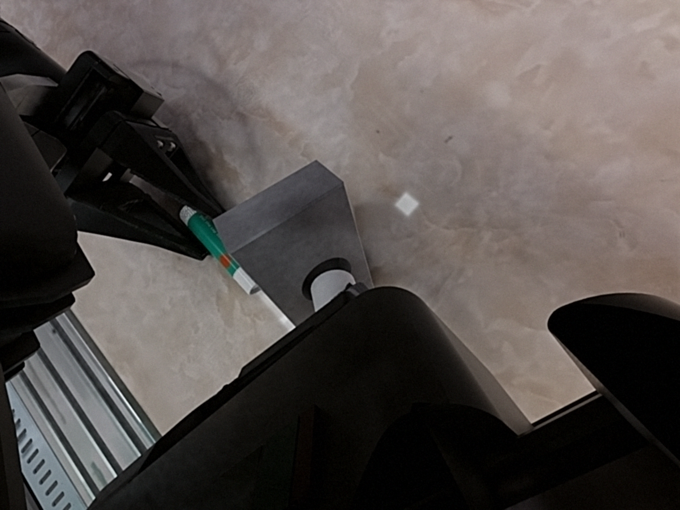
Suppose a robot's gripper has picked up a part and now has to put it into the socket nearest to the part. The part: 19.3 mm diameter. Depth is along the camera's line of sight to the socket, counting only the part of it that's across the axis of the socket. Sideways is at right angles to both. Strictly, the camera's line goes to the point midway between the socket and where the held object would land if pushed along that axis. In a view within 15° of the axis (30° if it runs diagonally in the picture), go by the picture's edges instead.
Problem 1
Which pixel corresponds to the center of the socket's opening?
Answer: [327, 280]

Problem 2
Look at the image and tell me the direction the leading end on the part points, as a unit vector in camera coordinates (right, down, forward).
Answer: [-0.22, -0.62, 0.75]

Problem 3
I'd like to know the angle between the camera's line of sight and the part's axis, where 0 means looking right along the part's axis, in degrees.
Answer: 46.9

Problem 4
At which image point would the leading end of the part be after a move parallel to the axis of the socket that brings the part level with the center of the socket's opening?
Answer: [327, 279]

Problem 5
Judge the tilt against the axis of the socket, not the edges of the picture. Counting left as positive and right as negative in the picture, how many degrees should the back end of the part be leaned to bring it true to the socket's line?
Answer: -15.2°

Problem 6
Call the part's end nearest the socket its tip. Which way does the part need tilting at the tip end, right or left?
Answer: Left

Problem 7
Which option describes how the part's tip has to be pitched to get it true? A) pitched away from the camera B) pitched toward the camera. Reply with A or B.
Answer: B

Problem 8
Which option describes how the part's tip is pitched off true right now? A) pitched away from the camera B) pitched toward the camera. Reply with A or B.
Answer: A
